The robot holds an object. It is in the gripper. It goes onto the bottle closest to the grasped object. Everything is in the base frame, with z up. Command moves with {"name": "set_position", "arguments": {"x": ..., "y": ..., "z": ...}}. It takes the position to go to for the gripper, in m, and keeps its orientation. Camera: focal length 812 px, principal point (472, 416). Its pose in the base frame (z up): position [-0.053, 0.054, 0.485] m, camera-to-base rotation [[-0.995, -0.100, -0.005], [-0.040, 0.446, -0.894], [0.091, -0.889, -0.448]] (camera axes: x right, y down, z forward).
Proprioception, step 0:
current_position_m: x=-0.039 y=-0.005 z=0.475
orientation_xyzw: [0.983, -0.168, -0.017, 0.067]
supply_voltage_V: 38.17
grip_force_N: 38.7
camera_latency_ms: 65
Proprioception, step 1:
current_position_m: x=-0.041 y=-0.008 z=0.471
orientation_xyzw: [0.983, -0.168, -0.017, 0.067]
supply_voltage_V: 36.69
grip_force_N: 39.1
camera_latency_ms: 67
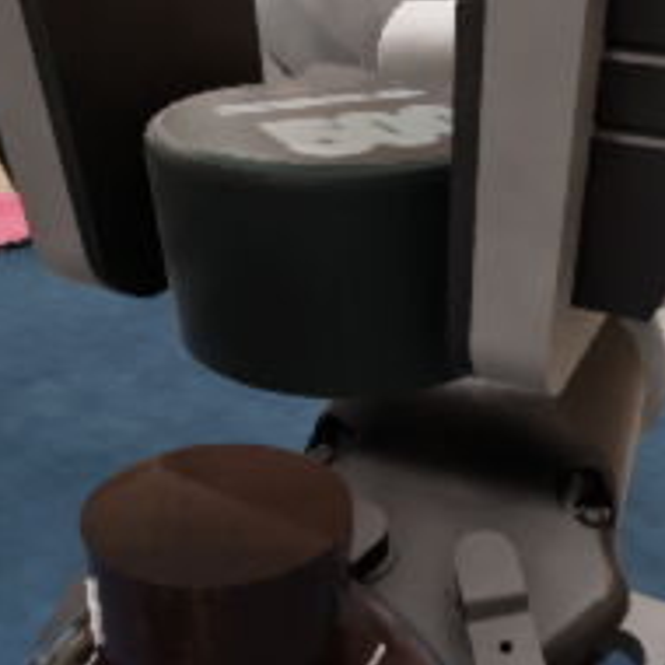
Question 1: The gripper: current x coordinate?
-0.041

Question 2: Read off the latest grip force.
39.1 N

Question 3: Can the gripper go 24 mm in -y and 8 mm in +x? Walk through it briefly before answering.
Now at x=-0.041 y=-0.008 z=0.471
Move by x=0.008 y=-0.024 z=0.000
x: -0.041 + 0.008 = -0.033
y: -0.008 - 0.024 = -0.032
z: 0.471 + 0.000 = 0.471
Answer: {"name": "set_position", "arguments": {"x": -0.033, "y": -0.032, "z": 0.471}}

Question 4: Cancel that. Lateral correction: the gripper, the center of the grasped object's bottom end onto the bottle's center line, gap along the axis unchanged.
{"name": "set_position", "arguments": {"x": -0.029, "y": -0.007, "z": 0.471}}

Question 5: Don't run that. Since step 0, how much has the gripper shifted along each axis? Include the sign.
x=-0.002 y=-0.003 z=-0.004
